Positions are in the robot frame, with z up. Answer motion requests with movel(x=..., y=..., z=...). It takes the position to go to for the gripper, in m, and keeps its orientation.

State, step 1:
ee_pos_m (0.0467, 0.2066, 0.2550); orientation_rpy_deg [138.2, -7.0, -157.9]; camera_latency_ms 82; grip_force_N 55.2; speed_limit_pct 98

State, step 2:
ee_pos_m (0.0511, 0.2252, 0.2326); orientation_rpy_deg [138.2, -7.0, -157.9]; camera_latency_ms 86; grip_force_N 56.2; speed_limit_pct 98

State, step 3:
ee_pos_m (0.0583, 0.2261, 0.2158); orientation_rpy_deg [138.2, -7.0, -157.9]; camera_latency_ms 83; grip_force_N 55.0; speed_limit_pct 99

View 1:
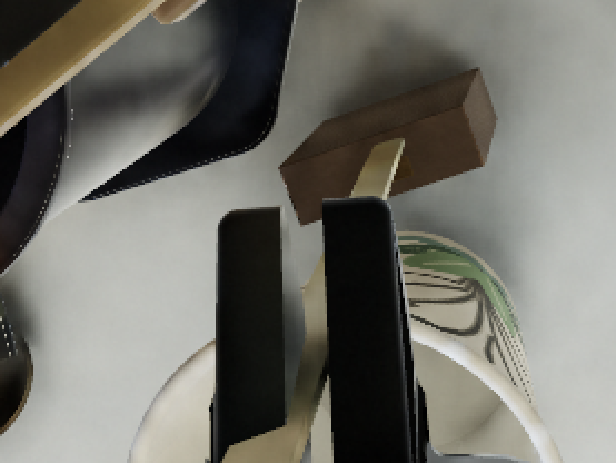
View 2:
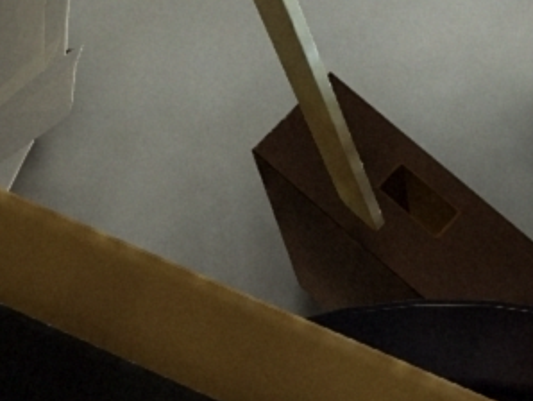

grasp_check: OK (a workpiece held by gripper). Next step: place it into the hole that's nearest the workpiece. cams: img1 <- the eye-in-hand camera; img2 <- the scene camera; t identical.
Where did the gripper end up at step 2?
(0.0511, 0.2252, 0.2326)
